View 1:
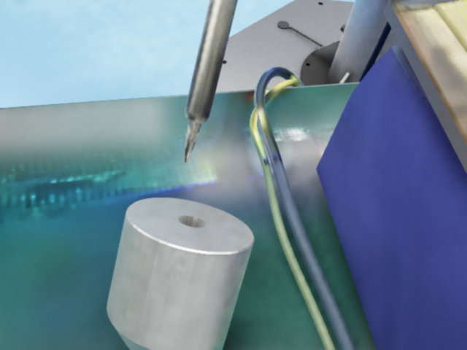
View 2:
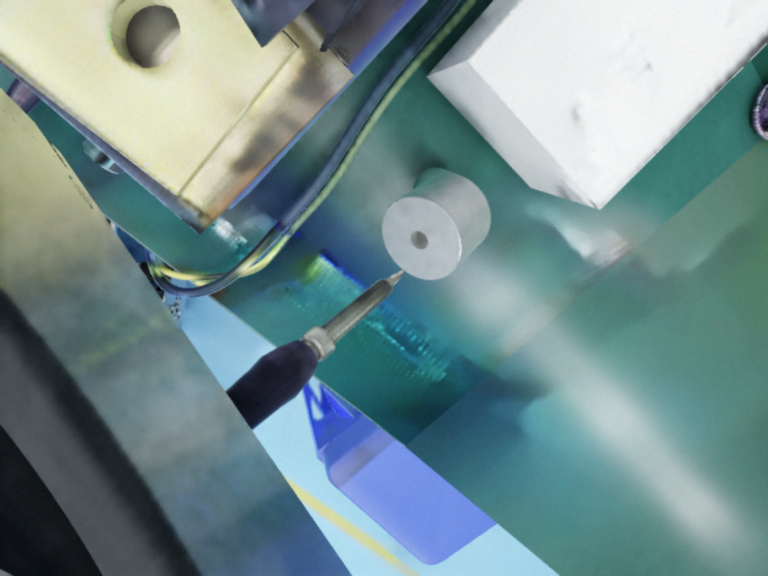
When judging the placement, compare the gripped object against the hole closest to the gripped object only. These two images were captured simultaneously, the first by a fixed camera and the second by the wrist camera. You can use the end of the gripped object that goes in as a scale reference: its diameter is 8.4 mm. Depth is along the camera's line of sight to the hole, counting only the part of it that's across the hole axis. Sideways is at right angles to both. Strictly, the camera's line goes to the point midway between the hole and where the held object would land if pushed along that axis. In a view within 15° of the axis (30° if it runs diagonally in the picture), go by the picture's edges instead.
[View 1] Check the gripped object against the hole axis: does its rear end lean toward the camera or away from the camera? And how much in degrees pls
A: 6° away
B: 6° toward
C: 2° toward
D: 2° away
D
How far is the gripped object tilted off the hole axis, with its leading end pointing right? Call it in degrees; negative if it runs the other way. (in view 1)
0
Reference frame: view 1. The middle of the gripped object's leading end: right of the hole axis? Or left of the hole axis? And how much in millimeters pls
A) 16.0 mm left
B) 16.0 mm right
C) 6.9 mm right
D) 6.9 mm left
D
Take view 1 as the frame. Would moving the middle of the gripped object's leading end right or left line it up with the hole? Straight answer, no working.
right
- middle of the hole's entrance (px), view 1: [192, 221]
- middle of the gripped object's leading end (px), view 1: [185, 162]
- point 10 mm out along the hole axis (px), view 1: [198, 195]
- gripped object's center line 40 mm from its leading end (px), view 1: [213, 43]
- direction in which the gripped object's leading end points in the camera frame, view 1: [-0.25, 0.95, 0.20]
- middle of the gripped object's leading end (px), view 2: [404, 270]
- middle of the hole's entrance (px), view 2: [419, 240]
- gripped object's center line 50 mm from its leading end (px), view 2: [337, 326]
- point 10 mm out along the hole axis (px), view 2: [409, 248]
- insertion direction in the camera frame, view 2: [0.55, -0.47, 0.69]
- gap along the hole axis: 20.3 mm
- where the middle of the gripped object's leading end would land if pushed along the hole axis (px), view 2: [425, 252]
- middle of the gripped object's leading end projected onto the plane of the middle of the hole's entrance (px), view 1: [172, 217]
